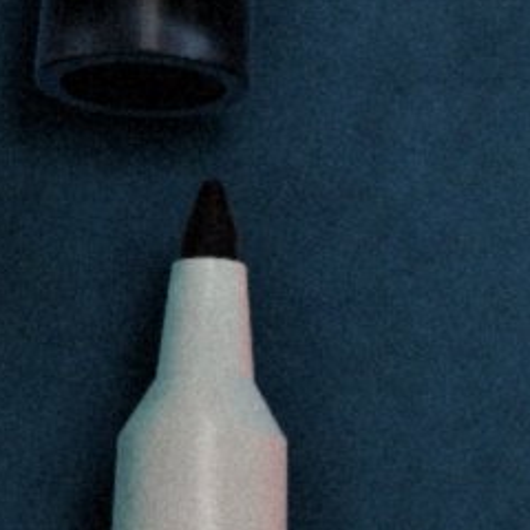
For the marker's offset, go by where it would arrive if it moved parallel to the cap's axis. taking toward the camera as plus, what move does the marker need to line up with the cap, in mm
-4.0 mm

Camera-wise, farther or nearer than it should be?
Nearer

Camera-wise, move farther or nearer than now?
Farther

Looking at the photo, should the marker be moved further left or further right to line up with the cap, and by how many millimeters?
Further left, 5.4 mm

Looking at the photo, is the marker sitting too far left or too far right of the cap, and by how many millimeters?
Too far right, 5.4 mm
